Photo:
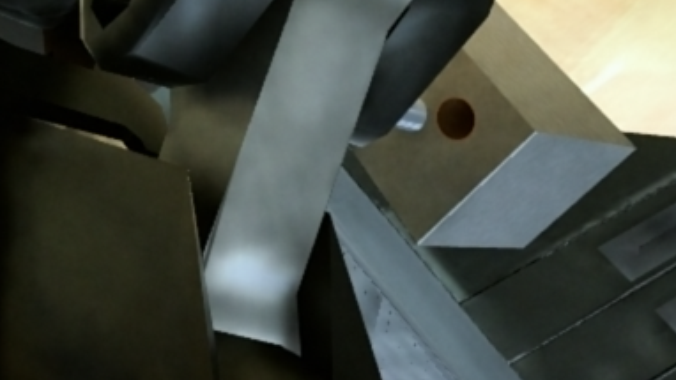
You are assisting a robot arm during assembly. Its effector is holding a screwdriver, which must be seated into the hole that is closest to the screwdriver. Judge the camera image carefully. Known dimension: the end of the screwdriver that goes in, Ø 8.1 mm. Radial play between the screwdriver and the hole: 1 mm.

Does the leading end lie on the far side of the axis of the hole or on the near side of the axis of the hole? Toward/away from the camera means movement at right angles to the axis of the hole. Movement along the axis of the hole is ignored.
Near side

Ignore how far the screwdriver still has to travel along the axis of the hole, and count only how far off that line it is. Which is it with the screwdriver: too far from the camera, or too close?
Too close to the camera, 2.0 mm.

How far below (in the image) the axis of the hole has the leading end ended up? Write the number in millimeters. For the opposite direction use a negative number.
0.6

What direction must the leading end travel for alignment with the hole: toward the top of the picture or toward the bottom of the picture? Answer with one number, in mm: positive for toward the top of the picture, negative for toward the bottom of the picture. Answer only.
0.6

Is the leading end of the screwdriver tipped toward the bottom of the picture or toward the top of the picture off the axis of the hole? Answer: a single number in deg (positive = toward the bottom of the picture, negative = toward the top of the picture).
4
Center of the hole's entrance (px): (455, 118)
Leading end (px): (413, 114)
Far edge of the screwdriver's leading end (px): (400, 112)
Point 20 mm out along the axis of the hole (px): (408, 110)
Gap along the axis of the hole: 20.7 mm
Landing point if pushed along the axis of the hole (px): (463, 122)
